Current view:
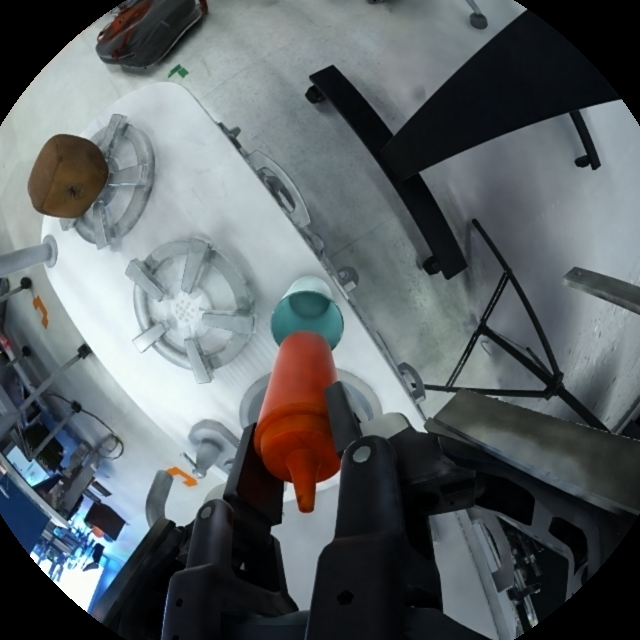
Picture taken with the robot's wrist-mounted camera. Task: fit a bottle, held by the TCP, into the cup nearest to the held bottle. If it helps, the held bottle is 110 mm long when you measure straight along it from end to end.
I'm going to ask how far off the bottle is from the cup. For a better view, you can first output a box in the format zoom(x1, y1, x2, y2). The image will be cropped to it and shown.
zoom(190, 210, 510, 530)
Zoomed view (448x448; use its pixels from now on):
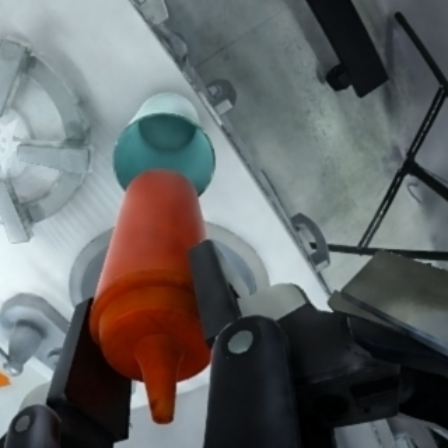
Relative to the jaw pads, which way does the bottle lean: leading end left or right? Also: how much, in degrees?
right, 1°
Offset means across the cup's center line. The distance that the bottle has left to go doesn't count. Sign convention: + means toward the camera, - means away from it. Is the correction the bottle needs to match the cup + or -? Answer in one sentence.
The correction is +.
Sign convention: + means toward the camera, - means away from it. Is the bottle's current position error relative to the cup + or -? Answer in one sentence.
The error is -.
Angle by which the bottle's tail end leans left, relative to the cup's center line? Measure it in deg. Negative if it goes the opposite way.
-1
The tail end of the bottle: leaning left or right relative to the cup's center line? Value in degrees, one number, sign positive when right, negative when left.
1
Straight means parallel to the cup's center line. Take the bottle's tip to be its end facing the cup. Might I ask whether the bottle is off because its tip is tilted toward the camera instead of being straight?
No
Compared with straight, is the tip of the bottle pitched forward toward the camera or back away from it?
The tip is pitched back away from the camera.
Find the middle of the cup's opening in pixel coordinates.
[163, 163]
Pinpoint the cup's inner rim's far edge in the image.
[159, 207]
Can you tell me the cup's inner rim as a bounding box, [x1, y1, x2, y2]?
[114, 115, 213, 207]
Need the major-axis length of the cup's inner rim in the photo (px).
99 px
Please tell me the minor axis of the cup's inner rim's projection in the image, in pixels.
91 px
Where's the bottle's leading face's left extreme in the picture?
[123, 200]
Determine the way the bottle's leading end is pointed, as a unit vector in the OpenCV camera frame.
[-0.05, -0.25, 0.97]
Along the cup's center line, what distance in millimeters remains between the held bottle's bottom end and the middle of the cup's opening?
6.1 mm
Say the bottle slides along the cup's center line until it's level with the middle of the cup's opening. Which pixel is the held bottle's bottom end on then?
[161, 197]
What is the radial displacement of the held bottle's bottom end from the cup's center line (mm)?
17.1 mm
